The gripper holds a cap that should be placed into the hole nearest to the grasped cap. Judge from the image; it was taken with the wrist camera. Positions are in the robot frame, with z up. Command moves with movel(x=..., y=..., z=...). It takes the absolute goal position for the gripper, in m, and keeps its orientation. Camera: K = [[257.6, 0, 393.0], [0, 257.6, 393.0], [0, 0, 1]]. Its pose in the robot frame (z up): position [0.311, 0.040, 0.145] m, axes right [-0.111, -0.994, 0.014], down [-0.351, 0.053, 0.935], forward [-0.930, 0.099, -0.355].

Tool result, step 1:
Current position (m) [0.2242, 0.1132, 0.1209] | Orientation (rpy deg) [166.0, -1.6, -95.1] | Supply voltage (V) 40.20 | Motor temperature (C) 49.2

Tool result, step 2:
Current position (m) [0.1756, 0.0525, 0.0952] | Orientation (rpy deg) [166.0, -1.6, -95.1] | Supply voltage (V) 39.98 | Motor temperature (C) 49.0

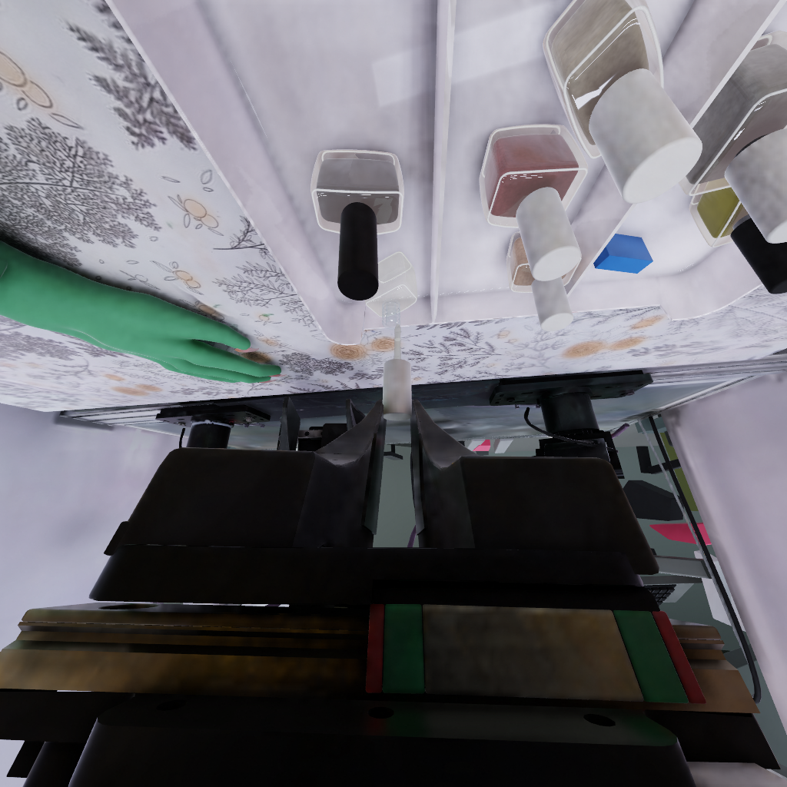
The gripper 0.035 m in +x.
movel(x=0.2106, y=0.0525, z=0.0952)
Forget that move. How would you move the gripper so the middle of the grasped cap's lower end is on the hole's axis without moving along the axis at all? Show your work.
Now at [0.1756, 0.0525, 0.0952]
Move by [-0.0027, 0.0041, 0.0000]
x: 0.1756 - 0.0027 = 0.1729
y: 0.0525 + 0.0041 = 0.0566
z: 0.0952 + 0.0000 = 0.0952
Answer: movel(x=0.1729, y=0.0566, z=0.0952)
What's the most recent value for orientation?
[166.0, -1.6, -95.1]
